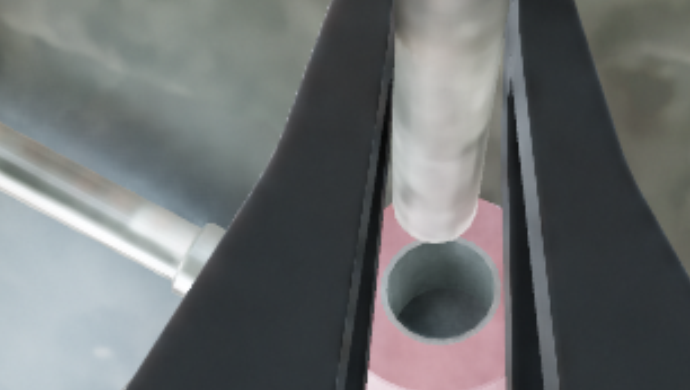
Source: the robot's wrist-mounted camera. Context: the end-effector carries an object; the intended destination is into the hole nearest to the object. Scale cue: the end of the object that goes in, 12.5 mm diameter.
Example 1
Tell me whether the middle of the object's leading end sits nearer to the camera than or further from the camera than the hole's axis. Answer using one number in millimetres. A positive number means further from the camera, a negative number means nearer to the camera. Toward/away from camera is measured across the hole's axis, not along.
0

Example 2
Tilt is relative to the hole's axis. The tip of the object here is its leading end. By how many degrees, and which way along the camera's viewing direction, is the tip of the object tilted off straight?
10° away from the camera

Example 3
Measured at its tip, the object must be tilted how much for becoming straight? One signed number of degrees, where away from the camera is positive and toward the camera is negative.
-10°

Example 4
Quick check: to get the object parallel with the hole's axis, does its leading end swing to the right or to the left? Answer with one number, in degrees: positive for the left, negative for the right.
-3
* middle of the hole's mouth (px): (440, 288)
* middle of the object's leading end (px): (435, 205)
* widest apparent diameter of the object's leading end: 84 px
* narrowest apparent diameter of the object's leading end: 79 px
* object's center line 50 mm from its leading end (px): (445, 66)
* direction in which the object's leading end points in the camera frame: [-0.07, 0.43, 0.90]
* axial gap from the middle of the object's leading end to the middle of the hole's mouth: 29 mm
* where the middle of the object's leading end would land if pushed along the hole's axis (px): (440, 290)
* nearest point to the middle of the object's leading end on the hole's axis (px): (435, 204)
